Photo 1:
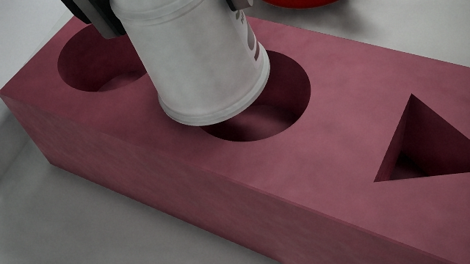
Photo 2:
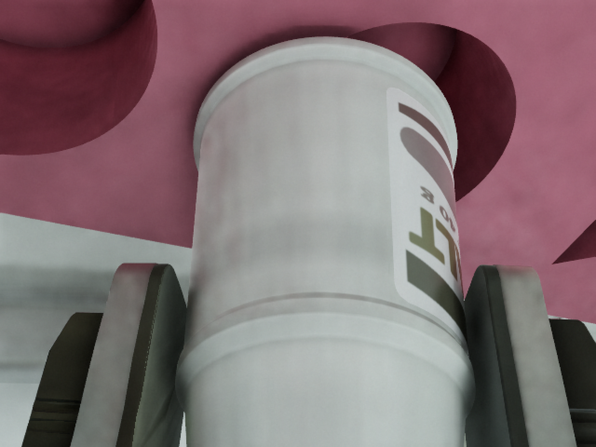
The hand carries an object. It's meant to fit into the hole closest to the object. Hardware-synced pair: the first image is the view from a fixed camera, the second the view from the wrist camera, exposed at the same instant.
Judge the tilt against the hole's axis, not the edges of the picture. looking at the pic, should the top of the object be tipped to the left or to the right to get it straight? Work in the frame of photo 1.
right
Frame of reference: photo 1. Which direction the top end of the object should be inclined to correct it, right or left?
It should be inclined to the right.
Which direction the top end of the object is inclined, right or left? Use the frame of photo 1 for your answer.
It is inclined to the left.
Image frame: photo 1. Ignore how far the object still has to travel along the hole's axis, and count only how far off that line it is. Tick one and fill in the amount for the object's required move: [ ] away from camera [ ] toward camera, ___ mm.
Toward camera, 6 mm
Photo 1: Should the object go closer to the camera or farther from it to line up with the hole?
Closer
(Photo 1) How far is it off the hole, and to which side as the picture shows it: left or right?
12 mm to the left
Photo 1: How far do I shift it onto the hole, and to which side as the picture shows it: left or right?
12 mm to the right
